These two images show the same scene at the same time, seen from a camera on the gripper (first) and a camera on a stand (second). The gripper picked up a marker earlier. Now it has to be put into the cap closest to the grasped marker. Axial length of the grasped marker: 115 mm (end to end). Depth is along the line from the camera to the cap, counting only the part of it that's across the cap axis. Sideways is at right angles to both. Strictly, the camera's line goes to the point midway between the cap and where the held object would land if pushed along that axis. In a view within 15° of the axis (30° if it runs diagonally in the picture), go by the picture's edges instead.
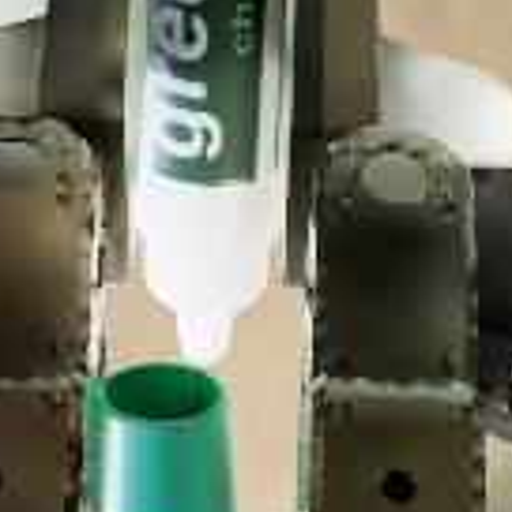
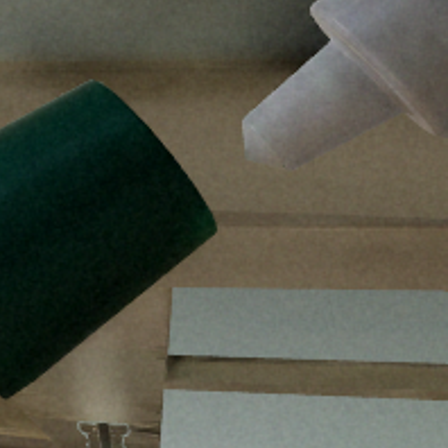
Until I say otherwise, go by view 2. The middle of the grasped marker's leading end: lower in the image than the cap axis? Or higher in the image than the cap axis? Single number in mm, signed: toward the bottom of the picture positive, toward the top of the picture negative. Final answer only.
4.2
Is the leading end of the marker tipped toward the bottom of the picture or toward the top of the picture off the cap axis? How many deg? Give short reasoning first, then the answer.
Leading end at (245, 159)
10 mm back along its center line: (349, 88)
If it were straight, that would be at (346, 92)
The difference has a component of 3.0 px toward the top of the picture
At about 14.4 px/mm, that's 3.0 / 14.4 = 0.2 mm
Its tail end leans asin(0.2 / 10) = 1° that way, so its leading end points toward the bottom of the picture
Answer: down, 1°
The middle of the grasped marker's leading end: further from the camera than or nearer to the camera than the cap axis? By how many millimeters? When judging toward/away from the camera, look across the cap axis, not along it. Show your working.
View 2: leading end at (245, 159), cap at (152, 152)
View 1: leading end at (203, 362), cap at (161, 392)
Let g be the gap along the axis, d the offset away from view 2's camera, and s the offset downward in view 2
s ≈ 4.2 mm
In view 2 it looks 5.6 mm out along the axis: 0.99 g - 0.16 d = 5.6
In view 1 it looks 3.4 mm out along the axis: 0.87 g + 0.49 d + 0.07 s = 3.4
Solving: g = 5.2 mm, d = -2.9 mm
Answer: nearer, 2.9 mm
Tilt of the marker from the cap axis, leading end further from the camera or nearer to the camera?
further
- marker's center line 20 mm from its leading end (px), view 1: (208, 220)
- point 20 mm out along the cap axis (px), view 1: (163, 232)
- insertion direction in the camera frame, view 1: [-0.07, 0.85, 0.53]
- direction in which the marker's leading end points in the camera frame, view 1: [-0.11, 0.70, 0.70]
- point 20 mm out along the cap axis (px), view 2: (345, 25)
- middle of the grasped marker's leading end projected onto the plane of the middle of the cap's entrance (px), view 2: (193, 193)
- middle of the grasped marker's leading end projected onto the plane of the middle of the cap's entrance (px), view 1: (202, 402)
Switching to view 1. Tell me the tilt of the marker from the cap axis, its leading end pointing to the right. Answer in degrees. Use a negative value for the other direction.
-1
